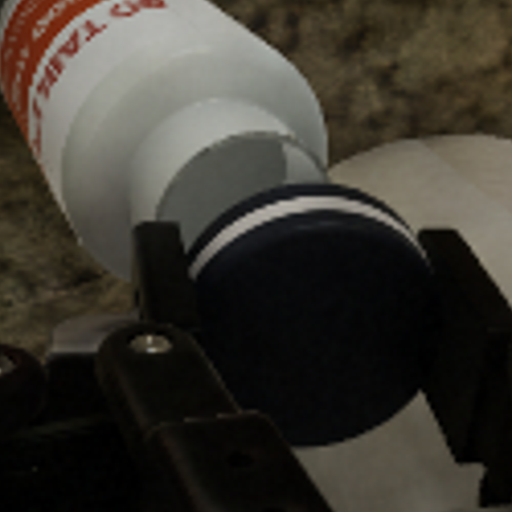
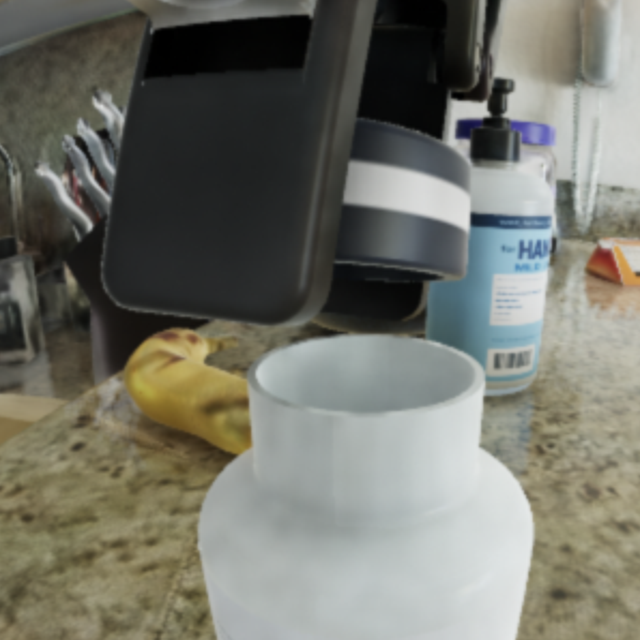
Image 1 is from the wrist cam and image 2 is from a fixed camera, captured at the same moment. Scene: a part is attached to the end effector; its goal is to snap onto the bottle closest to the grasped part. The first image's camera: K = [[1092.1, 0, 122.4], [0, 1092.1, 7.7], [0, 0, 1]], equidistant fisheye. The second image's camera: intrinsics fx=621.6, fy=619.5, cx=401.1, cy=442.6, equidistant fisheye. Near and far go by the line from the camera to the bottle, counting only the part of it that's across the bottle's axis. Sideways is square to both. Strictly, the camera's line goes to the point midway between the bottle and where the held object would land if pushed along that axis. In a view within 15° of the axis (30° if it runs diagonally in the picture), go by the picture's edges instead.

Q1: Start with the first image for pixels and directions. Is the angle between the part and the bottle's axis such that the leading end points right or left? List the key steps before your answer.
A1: Leading end at (301, 296)
10 mm back along its center line: (311, 330)
If it were straight, that would be at (328, 327)
The difference has a component of 14.2 px left
At about 6.79 px/mm, that's 14.2 / 6.79 = 2.1 mm
Its rear end leans asin(2.1 / 10) = 12° that way, so its leading end points right
Answer: right

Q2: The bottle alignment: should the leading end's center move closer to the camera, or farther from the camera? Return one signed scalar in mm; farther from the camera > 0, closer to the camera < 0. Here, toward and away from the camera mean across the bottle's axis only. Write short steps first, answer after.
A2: The first image: leading end at (301, 296), bottle at (245, 221)
The second image: leading end at (302, 270), bottle at (366, 368)
Let g be the gap along the axis, d the offset away from the first image's camera, and s the offset to the right in the first image
s ≈ -1.1 mm
In the first image it looks 14.5 mm out along the axis: 0.56 g + 0.83 d = 14.5
In the second image it looks 12.1 mm out along the axis: 0.94 g - 0.14 d - 0.31 s = 12.1
Solving: g = 13.7 mm, d = 8.2 mm
Answer: -8.2
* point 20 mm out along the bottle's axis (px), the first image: (295, 279)
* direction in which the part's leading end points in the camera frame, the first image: [-0.01, -0.27, 0.96]
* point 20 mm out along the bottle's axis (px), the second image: (368, 218)
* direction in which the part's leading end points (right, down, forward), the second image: [-0.06, 0.98, 0.21]
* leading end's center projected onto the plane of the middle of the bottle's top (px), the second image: (305, 374)
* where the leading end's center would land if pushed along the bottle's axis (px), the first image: (267, 257)

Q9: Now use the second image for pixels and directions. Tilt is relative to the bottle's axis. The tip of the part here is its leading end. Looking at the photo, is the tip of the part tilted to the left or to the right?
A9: To the left.

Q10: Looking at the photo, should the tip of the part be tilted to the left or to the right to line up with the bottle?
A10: To the right.
